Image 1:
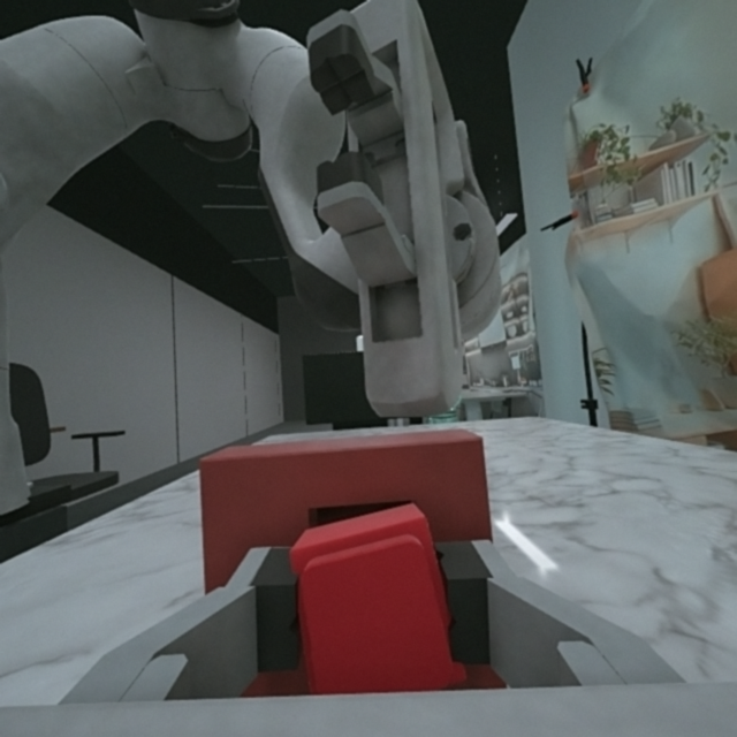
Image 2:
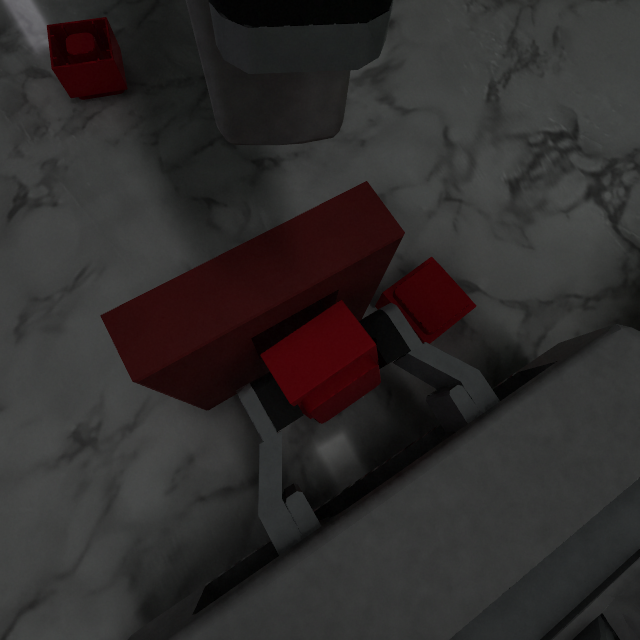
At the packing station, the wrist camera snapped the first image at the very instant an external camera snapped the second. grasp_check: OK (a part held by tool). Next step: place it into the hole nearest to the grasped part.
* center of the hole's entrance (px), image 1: (366,560)
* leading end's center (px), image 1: (372,577)
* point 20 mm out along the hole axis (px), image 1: (366,607)
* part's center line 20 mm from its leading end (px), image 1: (374,615)
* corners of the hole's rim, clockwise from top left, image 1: (307,508), (416,499), (425,612), (315,622)
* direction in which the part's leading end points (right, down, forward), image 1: [-0.01, 0.25, 0.97]
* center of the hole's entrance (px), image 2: (296,327)
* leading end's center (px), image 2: (310,342)
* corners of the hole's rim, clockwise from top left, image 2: (251,338), (339,289), (331,318), (260,359)
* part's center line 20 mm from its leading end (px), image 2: (341,387)
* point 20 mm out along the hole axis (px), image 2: (325,375)
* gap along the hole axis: 7 mm
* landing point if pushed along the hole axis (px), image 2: (300,325)
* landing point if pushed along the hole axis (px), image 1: (372,563)
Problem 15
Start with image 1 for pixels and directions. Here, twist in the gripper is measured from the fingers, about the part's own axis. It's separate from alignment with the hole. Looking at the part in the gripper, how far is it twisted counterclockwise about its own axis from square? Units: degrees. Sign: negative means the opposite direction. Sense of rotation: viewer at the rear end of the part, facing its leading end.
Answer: 11
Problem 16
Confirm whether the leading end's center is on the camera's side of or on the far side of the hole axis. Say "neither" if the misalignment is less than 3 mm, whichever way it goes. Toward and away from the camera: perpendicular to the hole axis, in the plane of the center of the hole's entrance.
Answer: neither
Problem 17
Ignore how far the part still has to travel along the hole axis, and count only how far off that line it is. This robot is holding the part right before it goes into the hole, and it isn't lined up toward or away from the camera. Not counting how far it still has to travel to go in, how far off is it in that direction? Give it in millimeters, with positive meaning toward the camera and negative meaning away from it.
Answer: -1 mm
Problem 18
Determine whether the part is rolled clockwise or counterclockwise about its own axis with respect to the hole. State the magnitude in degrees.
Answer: counterclockwise, 8°
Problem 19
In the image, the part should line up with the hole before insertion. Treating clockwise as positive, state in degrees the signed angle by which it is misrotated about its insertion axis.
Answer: -8°
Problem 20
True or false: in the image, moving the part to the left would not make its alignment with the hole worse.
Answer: True
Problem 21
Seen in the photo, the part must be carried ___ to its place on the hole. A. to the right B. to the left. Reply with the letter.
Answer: B
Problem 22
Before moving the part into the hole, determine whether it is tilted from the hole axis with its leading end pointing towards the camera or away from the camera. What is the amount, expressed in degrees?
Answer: away, 11°
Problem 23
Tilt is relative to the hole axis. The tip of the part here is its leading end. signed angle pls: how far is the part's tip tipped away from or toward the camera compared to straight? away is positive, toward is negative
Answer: +11°
